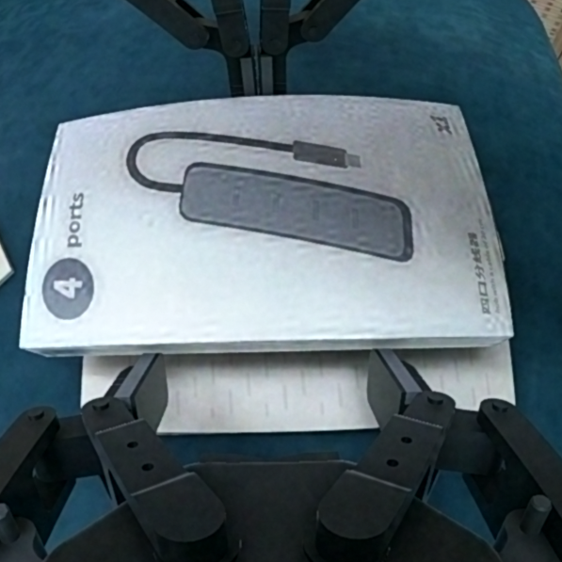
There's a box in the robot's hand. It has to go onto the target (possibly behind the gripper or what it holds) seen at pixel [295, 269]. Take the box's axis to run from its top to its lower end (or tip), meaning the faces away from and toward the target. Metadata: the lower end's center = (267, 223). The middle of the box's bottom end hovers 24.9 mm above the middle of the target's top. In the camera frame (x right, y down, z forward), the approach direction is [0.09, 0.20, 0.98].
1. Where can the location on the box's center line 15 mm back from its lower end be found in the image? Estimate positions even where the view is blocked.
(266, 205)
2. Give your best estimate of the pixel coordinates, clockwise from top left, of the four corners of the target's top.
(104, 166), (466, 150), (518, 416), (78, 431)
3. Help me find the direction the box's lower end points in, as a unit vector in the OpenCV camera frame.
[0.06, 0.16, 0.98]
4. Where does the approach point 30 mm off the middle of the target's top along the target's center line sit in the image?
(295, 240)
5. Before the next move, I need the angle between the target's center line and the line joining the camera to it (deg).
23
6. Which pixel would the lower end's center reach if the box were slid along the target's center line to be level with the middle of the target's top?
(270, 248)
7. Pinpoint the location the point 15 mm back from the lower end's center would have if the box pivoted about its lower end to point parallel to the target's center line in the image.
(265, 204)
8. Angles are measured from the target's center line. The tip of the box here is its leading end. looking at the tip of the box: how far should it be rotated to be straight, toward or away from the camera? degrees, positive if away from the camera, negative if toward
-2°
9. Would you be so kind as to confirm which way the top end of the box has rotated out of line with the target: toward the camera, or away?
Toward
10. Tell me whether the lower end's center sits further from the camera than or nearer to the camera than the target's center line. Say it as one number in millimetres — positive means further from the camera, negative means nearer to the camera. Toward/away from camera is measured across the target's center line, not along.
11.4
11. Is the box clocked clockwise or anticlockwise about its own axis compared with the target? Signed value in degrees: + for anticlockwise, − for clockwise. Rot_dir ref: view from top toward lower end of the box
0
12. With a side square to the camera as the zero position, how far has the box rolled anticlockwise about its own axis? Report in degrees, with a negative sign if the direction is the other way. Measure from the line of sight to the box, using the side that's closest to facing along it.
-1
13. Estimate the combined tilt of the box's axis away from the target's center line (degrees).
3
